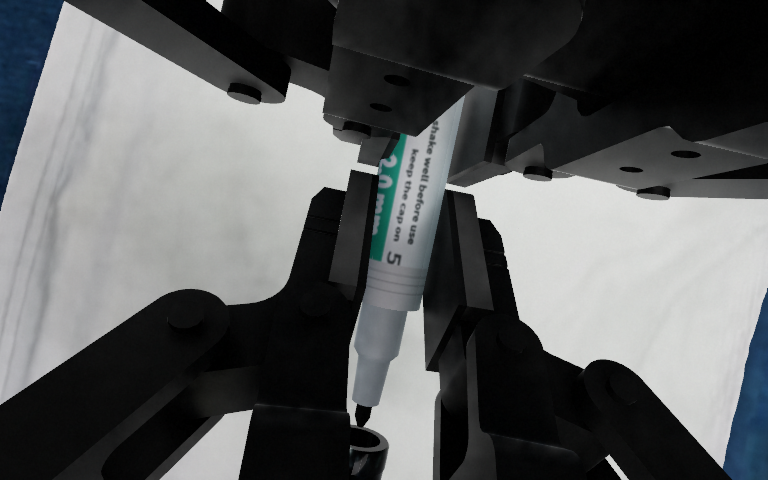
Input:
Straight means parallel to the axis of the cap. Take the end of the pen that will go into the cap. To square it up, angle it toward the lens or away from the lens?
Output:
Toward the lens

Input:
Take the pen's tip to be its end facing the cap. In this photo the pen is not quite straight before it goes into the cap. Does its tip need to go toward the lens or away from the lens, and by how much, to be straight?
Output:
Toward the lens, 6°

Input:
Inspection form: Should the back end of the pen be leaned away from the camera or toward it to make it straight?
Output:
The back end should be leaned 6° away from the camera.

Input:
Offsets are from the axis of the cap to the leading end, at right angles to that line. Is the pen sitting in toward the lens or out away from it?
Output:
in

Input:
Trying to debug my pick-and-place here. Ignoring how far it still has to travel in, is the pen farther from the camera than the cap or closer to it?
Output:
Closer
